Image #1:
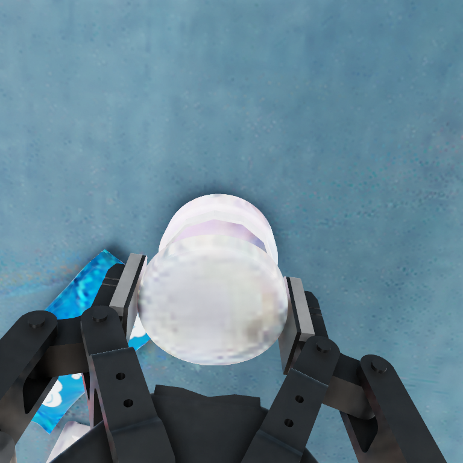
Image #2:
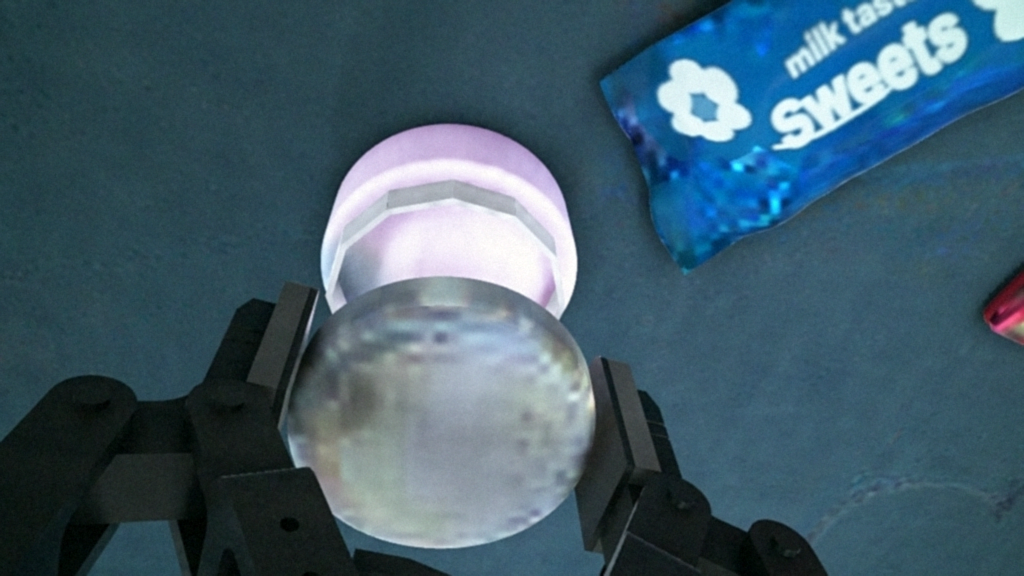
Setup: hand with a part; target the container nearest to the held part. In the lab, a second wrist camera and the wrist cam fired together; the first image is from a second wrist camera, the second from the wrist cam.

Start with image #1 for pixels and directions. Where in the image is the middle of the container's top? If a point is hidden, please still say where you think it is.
(217, 269)
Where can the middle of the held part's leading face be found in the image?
(213, 297)
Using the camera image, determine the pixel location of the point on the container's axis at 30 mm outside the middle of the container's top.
(214, 302)
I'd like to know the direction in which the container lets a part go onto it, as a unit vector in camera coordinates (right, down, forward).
[0.01, -0.38, 0.92]
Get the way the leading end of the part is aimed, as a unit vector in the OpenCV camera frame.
[0.01, -0.49, 0.87]
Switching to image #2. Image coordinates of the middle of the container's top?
(446, 301)
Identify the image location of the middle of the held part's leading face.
(443, 405)
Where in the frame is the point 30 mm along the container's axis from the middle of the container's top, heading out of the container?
(443, 393)
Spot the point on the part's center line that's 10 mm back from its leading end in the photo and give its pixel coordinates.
(443, 437)
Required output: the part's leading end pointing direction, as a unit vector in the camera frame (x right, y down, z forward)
[-0.05, -0.50, 0.87]
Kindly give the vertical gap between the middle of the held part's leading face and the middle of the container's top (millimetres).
30 mm
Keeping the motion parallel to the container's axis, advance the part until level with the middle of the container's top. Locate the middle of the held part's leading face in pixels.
(446, 312)
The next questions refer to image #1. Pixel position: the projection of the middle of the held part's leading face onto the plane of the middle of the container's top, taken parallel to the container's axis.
(217, 263)
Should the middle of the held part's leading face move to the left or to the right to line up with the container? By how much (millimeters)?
Right, 1 mm
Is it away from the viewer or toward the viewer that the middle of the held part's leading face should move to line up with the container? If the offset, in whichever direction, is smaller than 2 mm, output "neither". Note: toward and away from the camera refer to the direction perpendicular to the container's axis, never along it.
Away
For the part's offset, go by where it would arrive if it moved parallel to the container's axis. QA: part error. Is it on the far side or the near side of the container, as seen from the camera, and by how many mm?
Near side, 3 mm
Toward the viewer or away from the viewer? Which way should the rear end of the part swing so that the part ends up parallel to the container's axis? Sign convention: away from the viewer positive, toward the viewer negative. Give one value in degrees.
-7
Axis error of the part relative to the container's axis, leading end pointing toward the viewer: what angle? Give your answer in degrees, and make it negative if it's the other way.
7
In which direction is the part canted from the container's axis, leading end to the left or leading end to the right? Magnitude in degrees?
Left, 1°
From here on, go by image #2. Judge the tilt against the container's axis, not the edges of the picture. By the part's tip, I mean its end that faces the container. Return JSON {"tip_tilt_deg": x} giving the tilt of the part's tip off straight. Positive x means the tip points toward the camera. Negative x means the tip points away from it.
{"tip_tilt_deg": -7}
